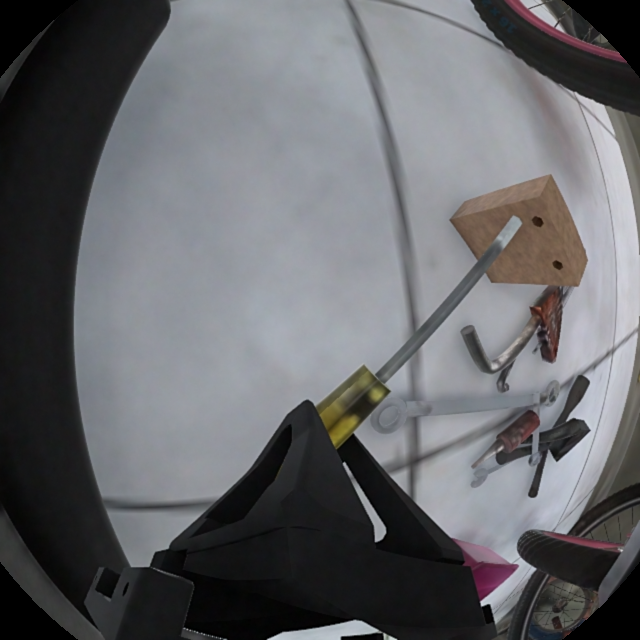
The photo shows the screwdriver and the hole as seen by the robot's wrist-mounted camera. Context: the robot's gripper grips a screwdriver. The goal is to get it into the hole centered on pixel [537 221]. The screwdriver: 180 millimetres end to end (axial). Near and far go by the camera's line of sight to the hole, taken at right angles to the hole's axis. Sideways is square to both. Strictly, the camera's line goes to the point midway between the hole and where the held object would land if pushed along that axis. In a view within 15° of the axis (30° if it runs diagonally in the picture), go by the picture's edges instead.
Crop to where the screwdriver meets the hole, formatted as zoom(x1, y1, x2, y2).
zoom(440, 120, 590, 270)
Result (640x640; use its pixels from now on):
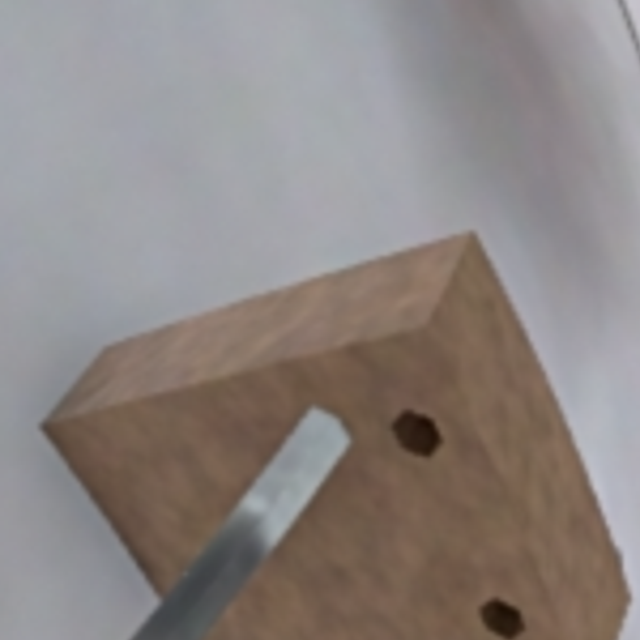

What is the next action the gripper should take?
Swing the screwdriver's back end 3 degrees right and 7 degrees closer to the camera, pivoting on its leading end. Move the screwdriver 10 mm right and 15 mm farther from the camera. Then guide it straight in.

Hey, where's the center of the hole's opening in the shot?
(416, 434)

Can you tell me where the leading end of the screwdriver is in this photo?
(327, 429)

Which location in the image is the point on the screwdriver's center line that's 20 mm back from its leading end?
(242, 546)

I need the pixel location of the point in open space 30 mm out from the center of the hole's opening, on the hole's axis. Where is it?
(336, 579)

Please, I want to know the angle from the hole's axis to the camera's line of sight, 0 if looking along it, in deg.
42

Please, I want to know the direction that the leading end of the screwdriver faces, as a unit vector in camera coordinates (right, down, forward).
[0.69, -0.72, -0.07]

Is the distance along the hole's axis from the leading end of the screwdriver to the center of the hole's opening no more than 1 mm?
No

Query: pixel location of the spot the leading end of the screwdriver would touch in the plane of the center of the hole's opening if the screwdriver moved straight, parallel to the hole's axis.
(394, 315)

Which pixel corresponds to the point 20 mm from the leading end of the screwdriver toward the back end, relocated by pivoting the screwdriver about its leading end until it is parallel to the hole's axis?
(256, 541)
